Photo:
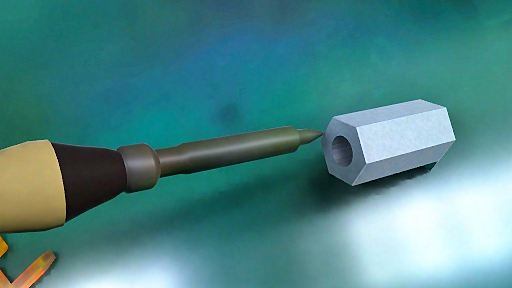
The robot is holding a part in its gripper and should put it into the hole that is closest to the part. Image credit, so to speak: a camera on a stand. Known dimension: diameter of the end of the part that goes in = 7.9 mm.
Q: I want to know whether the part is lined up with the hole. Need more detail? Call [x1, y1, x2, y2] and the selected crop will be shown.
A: [220, 50, 360, 190]
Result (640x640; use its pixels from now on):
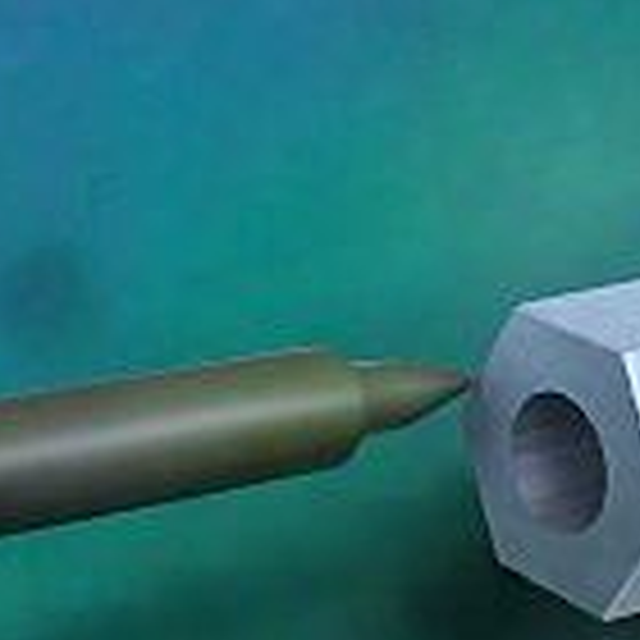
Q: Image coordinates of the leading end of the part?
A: [467, 380]
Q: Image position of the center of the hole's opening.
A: [557, 463]
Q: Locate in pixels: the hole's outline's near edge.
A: [604, 453]
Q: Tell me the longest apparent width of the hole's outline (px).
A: 146 px
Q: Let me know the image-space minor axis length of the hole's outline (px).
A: 91 px
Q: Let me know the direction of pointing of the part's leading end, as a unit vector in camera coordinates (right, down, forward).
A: [0.83, -0.15, 0.53]
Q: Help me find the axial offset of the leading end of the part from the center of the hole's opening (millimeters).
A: 1 mm
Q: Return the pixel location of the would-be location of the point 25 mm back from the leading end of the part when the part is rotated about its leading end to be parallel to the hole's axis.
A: [143, 451]
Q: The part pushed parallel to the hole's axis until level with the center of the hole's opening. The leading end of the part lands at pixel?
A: [484, 377]
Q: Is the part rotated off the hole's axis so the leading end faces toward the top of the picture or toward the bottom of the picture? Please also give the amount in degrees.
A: down, 1°
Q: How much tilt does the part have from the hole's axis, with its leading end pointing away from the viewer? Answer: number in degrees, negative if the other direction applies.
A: 3
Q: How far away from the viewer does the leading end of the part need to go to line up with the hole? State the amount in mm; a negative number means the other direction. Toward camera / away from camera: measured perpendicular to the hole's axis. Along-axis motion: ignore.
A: -5
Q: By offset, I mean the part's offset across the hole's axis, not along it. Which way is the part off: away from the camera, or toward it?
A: away
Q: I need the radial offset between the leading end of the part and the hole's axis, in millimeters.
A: 9 mm
